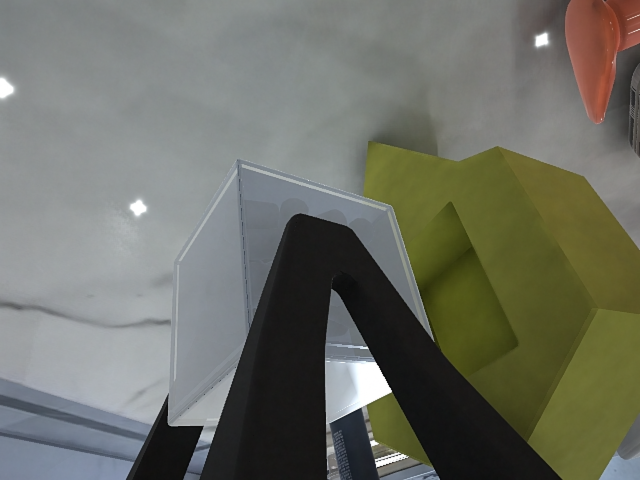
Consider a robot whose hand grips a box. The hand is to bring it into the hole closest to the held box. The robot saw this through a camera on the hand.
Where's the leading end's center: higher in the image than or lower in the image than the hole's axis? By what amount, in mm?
lower, 4.0 mm
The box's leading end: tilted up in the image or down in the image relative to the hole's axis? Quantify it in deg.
down, 2°
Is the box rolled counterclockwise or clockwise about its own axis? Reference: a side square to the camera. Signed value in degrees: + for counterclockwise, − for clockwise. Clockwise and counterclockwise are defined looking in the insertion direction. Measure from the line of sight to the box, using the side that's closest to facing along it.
+30
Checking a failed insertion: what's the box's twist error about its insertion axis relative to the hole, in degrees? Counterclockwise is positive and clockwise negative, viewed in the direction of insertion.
-4°
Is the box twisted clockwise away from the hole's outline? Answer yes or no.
Yes
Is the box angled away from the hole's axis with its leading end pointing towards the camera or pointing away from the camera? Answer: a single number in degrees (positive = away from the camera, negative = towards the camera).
+5
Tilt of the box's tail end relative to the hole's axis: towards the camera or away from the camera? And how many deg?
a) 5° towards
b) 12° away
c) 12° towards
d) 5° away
a
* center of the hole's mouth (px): (428, 308)
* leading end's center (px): (361, 316)
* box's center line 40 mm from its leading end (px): (216, 297)
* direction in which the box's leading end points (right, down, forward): [0.84, 0.19, 0.51]
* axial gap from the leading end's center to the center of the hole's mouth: 22.0 mm
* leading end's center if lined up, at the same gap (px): (363, 301)
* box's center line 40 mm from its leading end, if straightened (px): (210, 302)
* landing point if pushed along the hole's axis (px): (426, 322)
